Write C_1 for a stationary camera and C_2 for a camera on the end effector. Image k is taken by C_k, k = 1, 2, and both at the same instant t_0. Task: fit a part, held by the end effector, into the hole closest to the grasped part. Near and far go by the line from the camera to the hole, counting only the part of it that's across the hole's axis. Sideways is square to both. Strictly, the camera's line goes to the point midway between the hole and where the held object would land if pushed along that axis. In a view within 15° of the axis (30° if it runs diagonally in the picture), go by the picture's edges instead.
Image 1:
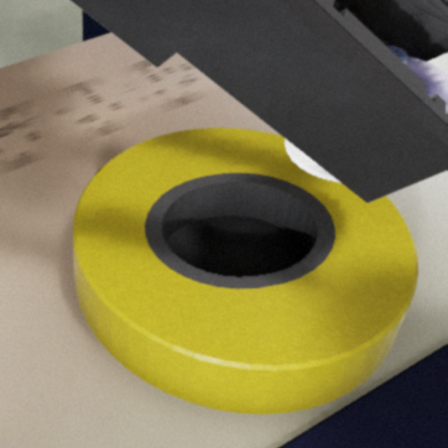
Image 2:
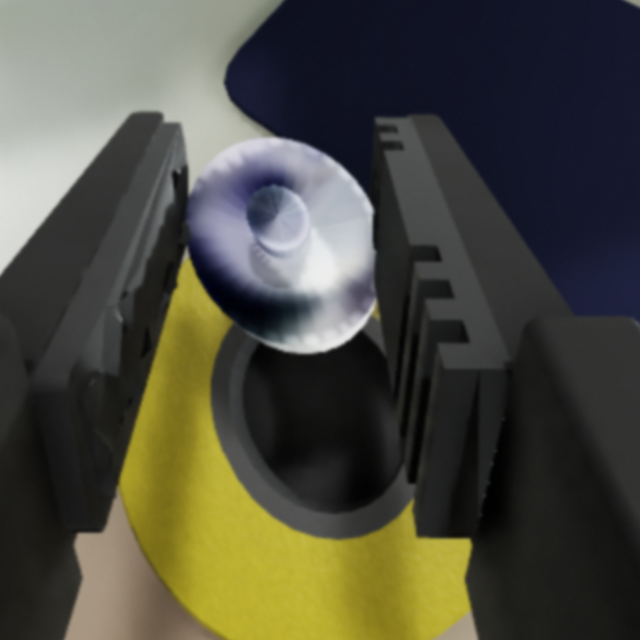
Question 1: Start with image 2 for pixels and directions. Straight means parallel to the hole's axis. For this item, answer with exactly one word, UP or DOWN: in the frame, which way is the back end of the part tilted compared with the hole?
DOWN

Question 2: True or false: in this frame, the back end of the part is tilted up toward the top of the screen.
False

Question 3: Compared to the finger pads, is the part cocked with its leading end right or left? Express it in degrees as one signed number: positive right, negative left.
+1

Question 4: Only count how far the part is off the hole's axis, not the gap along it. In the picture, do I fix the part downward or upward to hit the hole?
Fix it downward in the picture.

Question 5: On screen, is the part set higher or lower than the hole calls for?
higher
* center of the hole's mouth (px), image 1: (238, 225)
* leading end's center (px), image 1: (360, 137)
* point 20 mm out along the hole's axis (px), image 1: (252, 145)
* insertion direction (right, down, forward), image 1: [0.04, 0.77, 0.64]
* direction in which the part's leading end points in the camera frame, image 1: [0.16, 0.71, 0.68]
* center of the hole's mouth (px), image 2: (317, 404)
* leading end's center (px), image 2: (289, 255)
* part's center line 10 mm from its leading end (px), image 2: (287, 240)
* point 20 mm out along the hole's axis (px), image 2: (301, 400)
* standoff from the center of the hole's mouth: 25.7 mm
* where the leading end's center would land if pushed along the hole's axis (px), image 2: (311, 294)
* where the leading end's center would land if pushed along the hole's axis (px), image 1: (329, 244)
